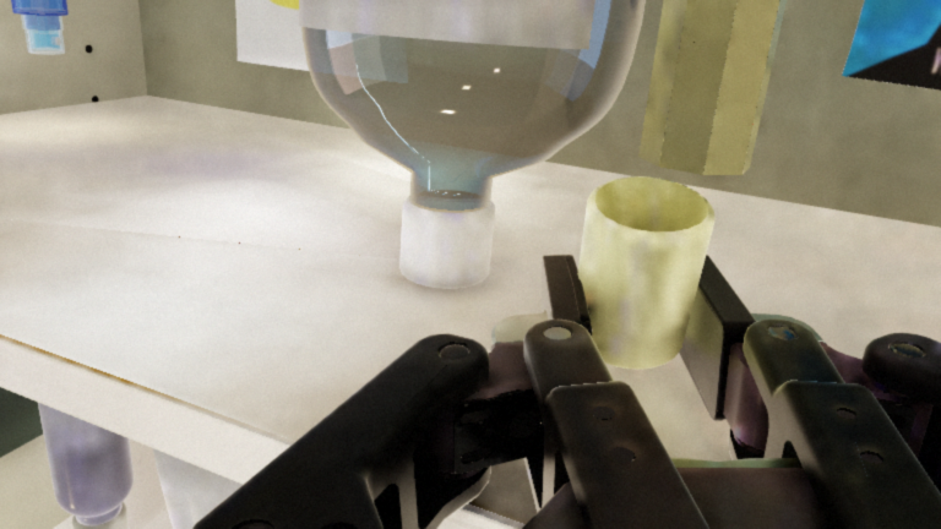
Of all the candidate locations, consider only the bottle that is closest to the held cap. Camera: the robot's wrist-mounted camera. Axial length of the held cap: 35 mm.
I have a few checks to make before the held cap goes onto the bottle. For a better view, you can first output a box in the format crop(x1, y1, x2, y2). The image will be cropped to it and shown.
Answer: crop(520, 120, 860, 460)
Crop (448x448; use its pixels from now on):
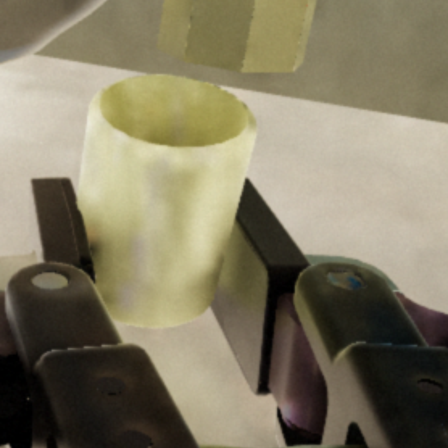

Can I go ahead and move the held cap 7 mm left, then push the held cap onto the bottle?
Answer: No. That move goes the wrong way. Tilt the held cap's tail end 14° closer to the camera, pivoting on its leading end. Shift the held cap 7 mm right. Then push it straight on.

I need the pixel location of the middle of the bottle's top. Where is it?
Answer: (229, 55)

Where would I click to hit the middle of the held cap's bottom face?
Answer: (172, 108)

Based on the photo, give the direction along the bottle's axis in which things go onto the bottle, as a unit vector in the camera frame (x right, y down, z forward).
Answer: [0.07, -0.93, -0.36]

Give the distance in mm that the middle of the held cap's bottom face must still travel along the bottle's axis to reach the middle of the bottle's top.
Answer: 9 mm

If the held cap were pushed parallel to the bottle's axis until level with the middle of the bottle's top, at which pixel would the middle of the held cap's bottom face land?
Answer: (182, 50)
